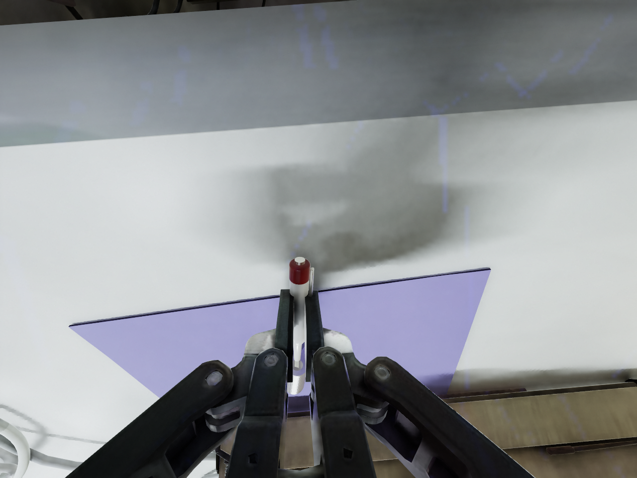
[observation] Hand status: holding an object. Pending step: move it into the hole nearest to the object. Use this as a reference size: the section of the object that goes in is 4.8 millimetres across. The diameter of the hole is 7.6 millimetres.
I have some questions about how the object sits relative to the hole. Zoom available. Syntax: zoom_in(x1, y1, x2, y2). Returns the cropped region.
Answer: zoom_in(250, 330, 350, 430)
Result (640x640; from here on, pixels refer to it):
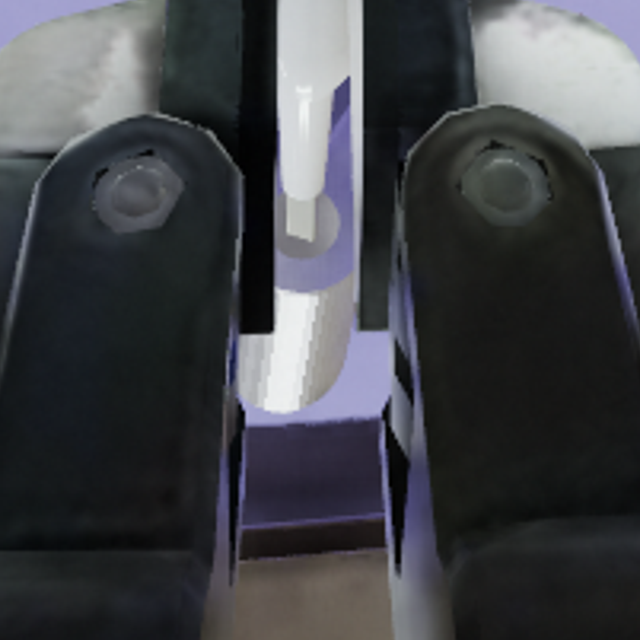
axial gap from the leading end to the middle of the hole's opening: 9.3 mm
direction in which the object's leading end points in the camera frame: [-0.06, 0.88, 0.48]
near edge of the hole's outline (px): (296, 259)
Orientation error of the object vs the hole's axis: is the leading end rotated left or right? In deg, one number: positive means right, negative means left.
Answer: 5
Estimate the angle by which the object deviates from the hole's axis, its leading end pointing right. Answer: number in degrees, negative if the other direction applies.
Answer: 5
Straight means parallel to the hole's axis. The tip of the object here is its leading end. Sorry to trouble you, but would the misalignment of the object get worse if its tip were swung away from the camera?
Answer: No
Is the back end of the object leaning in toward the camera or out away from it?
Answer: away
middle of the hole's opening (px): (302, 222)
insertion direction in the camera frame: [-0.13, 0.80, 0.58]
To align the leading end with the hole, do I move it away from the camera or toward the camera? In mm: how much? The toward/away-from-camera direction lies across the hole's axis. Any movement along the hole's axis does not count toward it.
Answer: away, 5.9 mm
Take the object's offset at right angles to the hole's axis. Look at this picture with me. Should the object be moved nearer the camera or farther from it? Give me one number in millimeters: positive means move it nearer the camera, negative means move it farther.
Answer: -5.9 mm
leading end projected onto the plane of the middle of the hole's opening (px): (294, 279)
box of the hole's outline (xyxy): [266, 186, 339, 259]
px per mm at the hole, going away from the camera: 9.6
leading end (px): (301, 233)
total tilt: 8°
